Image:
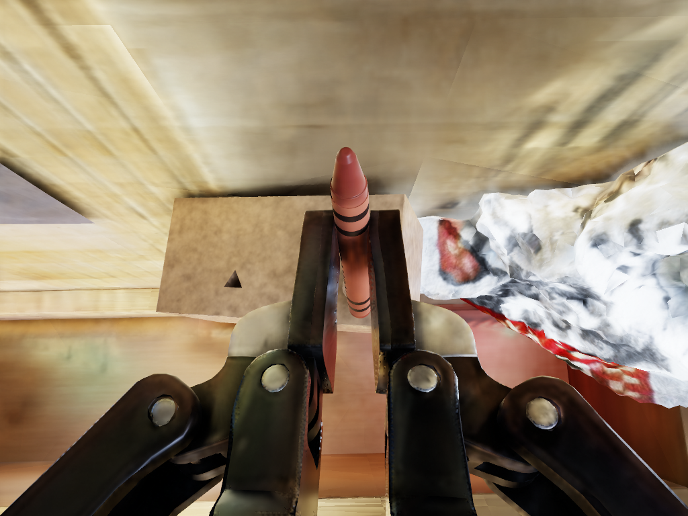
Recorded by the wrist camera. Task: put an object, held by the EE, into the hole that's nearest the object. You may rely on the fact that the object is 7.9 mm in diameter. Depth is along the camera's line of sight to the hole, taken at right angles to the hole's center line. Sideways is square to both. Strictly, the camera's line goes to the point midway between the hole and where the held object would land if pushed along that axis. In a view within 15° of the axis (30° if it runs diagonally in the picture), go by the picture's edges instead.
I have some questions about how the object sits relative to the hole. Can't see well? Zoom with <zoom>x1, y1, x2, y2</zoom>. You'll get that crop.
<zoom>290, 250, 400, 360</zoom>
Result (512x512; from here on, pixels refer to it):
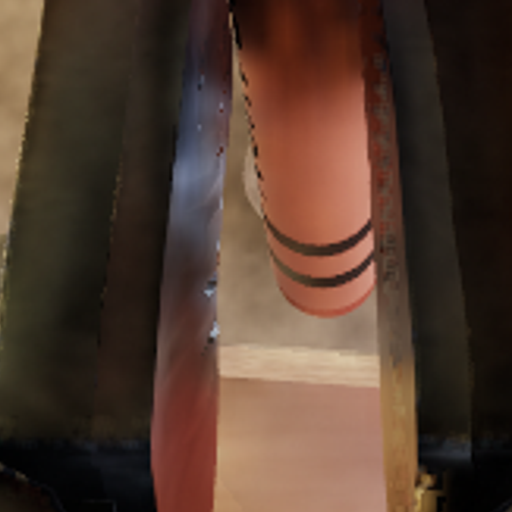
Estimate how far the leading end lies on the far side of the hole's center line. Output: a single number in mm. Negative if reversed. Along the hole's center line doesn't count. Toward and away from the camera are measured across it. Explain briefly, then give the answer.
Leading end at [326, 272], hole at [302, 171]
Gap along the axis ≈ 3.5 mm
Pushed straight in, it lands at [338, 277]
Its miss has a component of 80.8 px nearer to the camera
Scale that way ≈ 12.65 px/mm
Offset = 80.8 / 12.65 = 6.4 mm
Answer: -6.4
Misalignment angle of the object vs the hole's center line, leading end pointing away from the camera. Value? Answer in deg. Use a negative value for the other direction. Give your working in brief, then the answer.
Leading end at [326, 272]
30 mm back along its center line: [311, 111]
If it were straight, that would be at [198, 216]
The difference has a component of 44.8 px nearer to the camera
At about 15.4 px/mm, that's 44.8 / 15.4 = 2.9 mm
Its rear end leans asin(2.9 / 30) = 6° that way, so its leading end points further from the camera
Answer: 6
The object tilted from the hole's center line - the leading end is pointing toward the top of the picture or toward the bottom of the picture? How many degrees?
Down, 17°
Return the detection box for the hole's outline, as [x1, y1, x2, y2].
[243, 111, 361, 231]
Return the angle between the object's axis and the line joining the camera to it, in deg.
19°
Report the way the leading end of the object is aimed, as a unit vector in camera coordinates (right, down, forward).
[0.06, 0.43, 0.90]
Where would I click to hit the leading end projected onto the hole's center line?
[289, 163]
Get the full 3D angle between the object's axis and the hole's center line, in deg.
18°
